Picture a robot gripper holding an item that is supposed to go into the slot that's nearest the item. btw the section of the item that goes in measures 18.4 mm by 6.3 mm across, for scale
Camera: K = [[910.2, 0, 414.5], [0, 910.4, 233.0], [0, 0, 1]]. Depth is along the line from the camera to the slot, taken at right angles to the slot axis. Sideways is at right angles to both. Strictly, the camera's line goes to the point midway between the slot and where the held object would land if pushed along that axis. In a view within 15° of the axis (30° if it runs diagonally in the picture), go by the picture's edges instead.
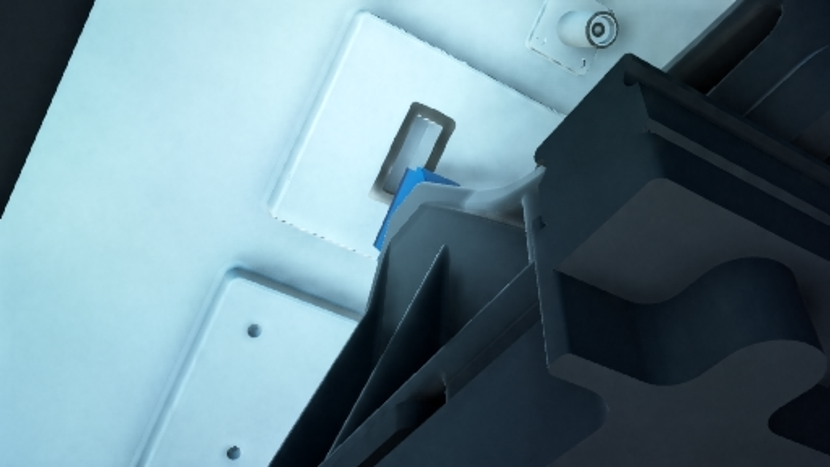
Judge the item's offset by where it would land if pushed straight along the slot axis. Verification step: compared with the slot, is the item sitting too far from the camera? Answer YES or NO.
NO
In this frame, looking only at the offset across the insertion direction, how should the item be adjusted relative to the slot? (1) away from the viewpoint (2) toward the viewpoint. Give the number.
1
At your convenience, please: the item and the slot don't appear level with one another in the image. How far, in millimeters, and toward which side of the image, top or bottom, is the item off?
Toward the bottom, 11.4 mm
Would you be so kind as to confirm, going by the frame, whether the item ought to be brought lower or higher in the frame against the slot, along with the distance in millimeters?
Higher, 11.4 mm
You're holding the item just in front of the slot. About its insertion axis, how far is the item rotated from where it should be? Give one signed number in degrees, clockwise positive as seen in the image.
-2°
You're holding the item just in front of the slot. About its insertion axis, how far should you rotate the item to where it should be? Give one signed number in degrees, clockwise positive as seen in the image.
+2°
